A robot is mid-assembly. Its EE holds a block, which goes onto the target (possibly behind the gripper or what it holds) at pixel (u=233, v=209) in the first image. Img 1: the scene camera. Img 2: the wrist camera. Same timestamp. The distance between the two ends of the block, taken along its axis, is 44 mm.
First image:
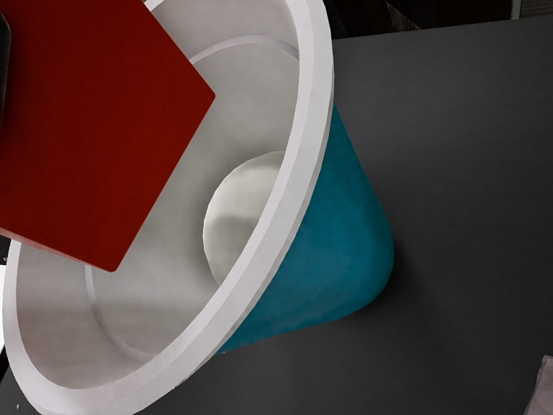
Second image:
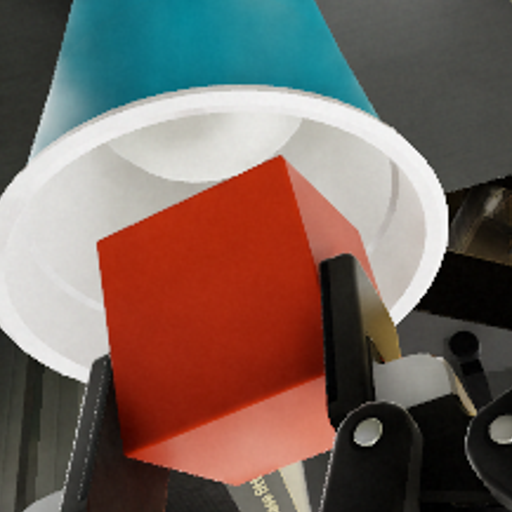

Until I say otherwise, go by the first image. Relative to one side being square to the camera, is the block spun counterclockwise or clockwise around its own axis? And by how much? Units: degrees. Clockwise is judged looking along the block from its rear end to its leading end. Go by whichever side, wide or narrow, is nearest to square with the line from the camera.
18 deg counterclockwise
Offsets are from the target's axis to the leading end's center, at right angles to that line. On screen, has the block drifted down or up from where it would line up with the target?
Down
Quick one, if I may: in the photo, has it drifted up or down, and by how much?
Down, 4 mm
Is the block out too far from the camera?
Yes
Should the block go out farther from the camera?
No
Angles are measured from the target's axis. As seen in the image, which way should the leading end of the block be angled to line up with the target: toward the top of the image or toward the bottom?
top
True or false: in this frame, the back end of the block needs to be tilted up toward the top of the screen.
False
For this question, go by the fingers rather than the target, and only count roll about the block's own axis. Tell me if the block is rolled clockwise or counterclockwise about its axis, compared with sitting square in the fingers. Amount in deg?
1 deg counterclockwise
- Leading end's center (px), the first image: (119, 174)
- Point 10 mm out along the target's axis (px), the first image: (211, 199)
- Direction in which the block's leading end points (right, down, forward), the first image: [0.48, 0.52, 0.71]
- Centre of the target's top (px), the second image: (206, 142)
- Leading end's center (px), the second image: (235, 234)
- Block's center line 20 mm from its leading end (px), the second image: (254, 318)
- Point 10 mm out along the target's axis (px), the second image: (210, 170)
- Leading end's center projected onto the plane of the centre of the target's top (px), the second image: (220, 127)
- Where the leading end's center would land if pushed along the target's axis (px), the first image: (220, 215)
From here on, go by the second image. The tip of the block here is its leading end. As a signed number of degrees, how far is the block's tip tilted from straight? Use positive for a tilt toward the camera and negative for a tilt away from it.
+12°
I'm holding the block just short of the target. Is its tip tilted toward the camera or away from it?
Toward the camera.
